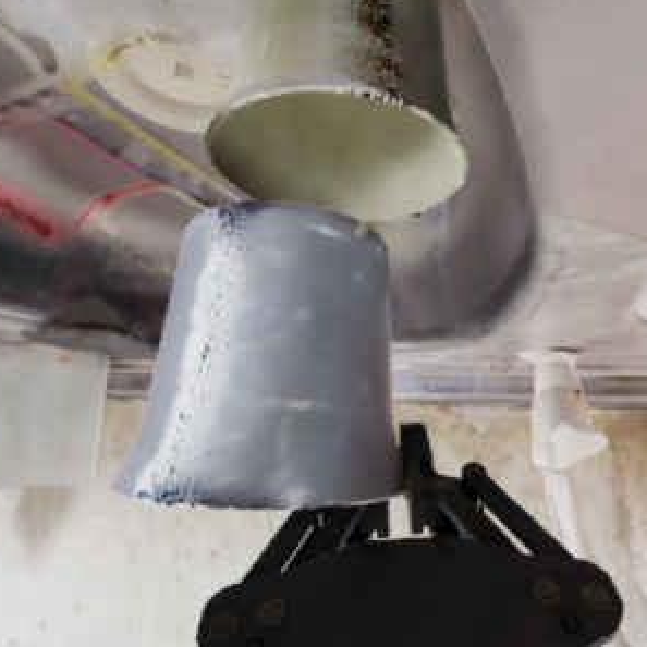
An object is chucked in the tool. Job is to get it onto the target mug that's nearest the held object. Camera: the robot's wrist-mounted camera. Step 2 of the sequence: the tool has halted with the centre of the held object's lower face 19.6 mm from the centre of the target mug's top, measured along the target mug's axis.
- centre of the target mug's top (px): (339, 171)
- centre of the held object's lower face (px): (291, 232)
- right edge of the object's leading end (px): (377, 239)
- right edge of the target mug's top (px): (462, 185)
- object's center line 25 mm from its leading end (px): (286, 301)
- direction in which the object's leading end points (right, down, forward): [0.03, -0.98, 0.21]
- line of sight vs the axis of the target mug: 61°
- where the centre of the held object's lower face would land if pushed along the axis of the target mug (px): (295, 182)
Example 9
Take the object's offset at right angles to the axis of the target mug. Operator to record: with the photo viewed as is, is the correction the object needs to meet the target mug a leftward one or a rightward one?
Rightward
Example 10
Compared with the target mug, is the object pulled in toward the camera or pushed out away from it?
Pushed out
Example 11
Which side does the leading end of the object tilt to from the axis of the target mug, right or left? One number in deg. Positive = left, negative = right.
0
